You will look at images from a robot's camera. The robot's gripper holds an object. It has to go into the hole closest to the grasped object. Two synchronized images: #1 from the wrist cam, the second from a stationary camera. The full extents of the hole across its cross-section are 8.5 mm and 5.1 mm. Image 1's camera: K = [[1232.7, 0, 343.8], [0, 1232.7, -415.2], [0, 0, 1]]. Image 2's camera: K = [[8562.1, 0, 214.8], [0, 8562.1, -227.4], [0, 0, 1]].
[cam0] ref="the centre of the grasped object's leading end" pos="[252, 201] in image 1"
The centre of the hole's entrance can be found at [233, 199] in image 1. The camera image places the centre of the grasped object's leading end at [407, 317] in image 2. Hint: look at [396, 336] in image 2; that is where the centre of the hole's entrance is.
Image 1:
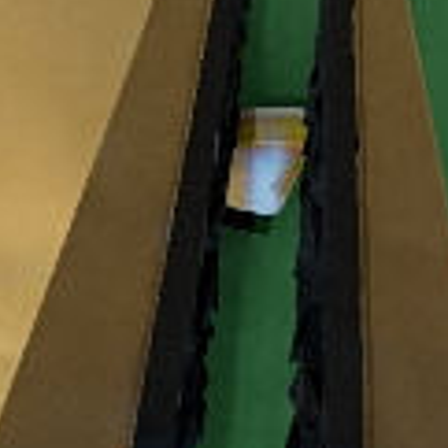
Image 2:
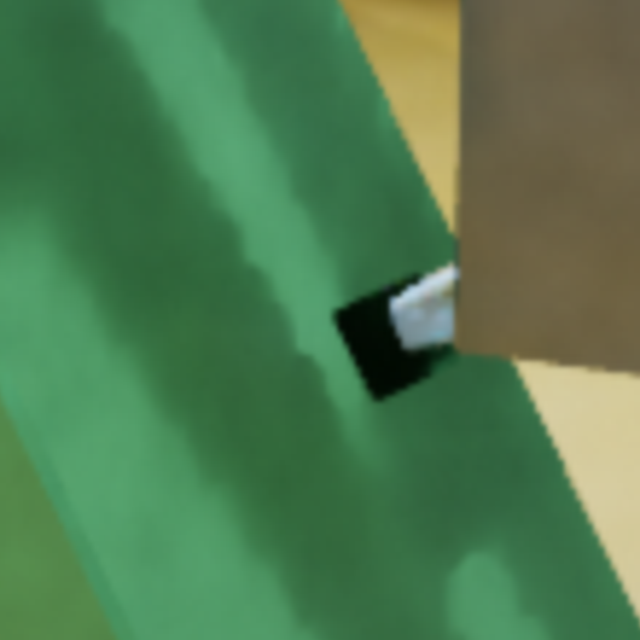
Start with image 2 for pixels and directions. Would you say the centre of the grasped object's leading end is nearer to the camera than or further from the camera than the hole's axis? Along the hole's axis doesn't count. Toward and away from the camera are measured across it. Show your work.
Image 2: leading end at [407, 317], hole at [396, 336]
Image 1: leading end at [252, 201], hole at [233, 199]
Let g be the gap along the axis, d the offset away from image 2's camera, and s the offset downward in image 2
s ≈ -0.6 mm
In image 2 it looks 0.9 mm out along the axis: 0.8 g + 0.6 d = 0.9
In image 1 it looks 1.7 mm across the axis (right is positive): -0.9 d - 0.43 s = 1.7
Solving: g = 2.3 mm, d = -1.6 mm
Answer: nearer

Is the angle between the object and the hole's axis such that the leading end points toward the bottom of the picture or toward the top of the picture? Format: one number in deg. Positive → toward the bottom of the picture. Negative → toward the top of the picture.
-6

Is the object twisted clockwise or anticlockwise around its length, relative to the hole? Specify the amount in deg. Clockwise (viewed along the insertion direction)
3° anticlockwise

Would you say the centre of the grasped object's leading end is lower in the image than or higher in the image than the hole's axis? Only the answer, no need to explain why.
higher

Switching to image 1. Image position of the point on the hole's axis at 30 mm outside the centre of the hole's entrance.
[318, 75]

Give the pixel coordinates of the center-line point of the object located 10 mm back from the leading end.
[268, 150]

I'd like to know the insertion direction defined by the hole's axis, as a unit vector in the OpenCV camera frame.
[-0.29, 0.68, 0.68]

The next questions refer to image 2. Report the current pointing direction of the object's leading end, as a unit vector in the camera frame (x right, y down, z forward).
[-0.81, 0.31, 0.49]

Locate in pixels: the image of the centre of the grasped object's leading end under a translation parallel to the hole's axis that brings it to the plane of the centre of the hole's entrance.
[374, 333]

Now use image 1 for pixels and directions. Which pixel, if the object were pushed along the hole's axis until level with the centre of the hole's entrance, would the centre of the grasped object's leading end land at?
[247, 209]

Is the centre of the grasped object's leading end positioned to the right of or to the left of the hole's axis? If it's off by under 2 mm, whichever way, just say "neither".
neither

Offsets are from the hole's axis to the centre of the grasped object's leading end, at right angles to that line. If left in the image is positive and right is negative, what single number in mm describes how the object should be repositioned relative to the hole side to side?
+1.5 mm
